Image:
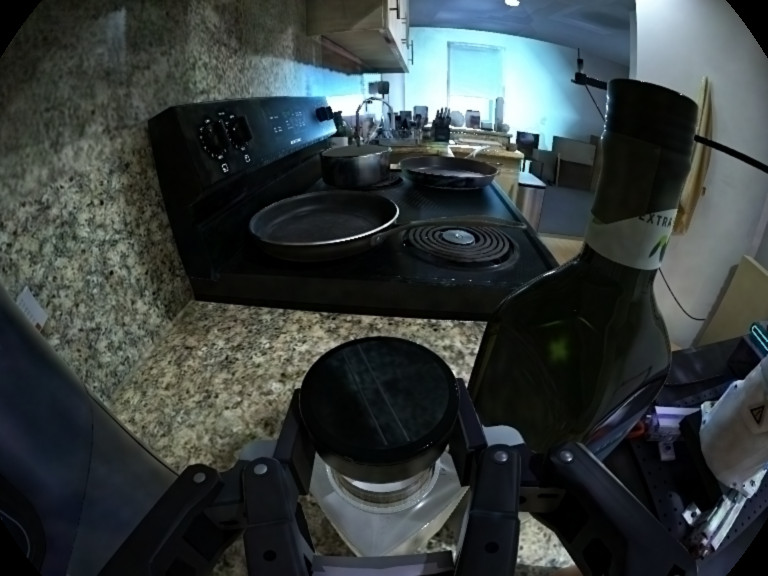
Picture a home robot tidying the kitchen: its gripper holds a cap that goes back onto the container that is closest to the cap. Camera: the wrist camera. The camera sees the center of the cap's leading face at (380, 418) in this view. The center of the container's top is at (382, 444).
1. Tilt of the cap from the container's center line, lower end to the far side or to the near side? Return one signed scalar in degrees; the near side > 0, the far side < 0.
1
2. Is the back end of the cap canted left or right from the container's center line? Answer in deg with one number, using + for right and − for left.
0
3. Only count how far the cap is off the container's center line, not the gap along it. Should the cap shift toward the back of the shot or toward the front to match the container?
Toward the back
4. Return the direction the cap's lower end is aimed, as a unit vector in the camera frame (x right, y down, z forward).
[0.01, 0.84, 0.54]
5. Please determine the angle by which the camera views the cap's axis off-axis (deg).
33
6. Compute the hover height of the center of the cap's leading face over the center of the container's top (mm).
23.9
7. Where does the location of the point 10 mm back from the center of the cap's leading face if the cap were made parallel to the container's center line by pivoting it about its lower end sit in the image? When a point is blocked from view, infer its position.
(379, 404)
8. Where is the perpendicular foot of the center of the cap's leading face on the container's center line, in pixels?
(380, 416)
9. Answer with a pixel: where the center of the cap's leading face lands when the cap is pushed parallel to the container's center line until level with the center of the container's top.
(381, 446)
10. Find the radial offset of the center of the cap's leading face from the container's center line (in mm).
0.9
